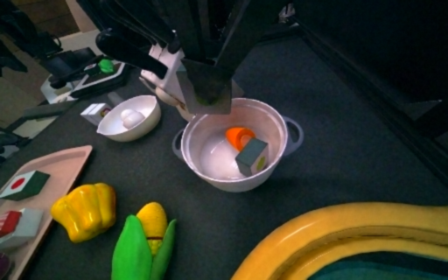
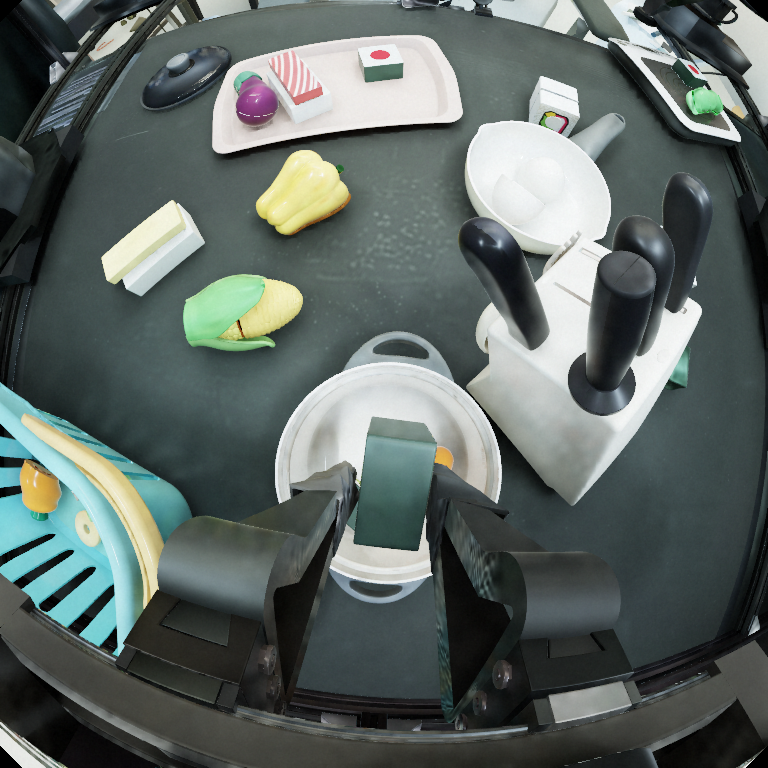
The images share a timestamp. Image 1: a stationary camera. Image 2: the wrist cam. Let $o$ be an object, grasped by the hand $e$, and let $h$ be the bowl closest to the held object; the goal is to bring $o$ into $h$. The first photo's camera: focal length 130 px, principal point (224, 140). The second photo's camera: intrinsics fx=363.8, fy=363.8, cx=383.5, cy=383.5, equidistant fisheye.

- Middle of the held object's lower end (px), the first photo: (211, 106)
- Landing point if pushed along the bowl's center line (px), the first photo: (219, 131)
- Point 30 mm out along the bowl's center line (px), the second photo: (388, 491)
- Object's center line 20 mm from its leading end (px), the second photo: (392, 480)
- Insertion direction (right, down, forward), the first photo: [0.19, 0.60, 0.78]
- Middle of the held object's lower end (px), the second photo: (391, 463)
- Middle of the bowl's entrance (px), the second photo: (388, 478)
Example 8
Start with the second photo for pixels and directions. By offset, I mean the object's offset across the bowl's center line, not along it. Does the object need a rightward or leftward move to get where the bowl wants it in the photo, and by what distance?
Leftward, 1.3 mm
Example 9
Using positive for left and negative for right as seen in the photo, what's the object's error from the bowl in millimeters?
-1.3 mm
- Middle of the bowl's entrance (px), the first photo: (230, 130)
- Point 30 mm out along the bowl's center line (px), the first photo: (225, 109)
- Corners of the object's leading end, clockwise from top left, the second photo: (371, 415), (424, 422), (410, 508), (360, 502)
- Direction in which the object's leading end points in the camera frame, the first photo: [0.05, 0.61, 0.79]
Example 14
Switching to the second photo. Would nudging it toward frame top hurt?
Yes
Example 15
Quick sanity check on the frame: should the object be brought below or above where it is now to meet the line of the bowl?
Below
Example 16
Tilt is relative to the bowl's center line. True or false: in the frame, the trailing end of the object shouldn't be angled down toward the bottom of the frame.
True
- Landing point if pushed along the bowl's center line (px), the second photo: (391, 453)
